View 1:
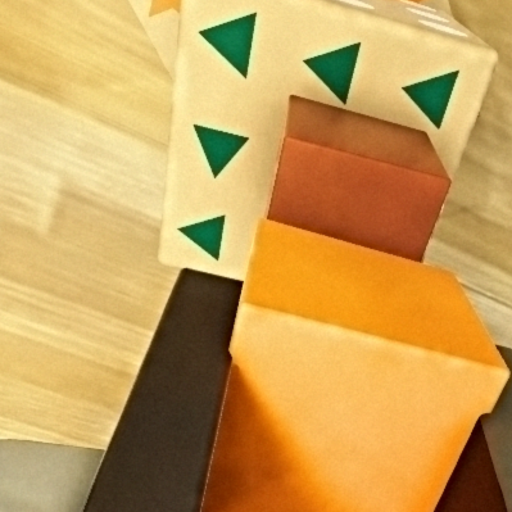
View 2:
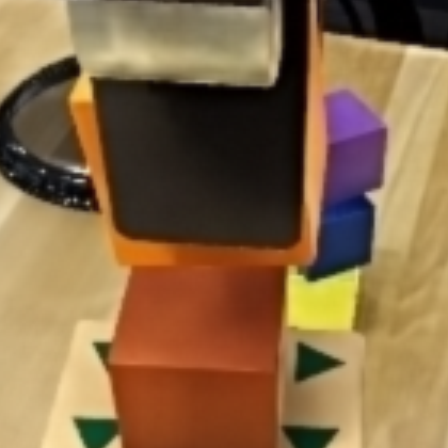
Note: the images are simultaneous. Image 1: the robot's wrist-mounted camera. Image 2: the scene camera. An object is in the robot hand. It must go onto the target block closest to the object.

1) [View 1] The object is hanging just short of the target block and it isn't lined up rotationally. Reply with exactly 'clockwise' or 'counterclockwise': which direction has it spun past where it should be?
clockwise

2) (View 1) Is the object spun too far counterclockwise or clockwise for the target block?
Clockwise

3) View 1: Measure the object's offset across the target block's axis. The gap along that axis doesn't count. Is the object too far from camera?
Yes

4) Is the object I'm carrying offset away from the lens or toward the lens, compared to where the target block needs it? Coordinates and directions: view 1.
It's offset away from the lens.

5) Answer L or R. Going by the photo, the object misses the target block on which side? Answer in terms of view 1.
L

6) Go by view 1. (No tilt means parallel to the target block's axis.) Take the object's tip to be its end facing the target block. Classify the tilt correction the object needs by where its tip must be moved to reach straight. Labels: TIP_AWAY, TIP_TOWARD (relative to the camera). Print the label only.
TIP_TOWARD

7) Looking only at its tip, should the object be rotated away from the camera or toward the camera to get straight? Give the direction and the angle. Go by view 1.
Toward the camera, 6°

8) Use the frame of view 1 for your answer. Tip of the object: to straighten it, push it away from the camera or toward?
Toward
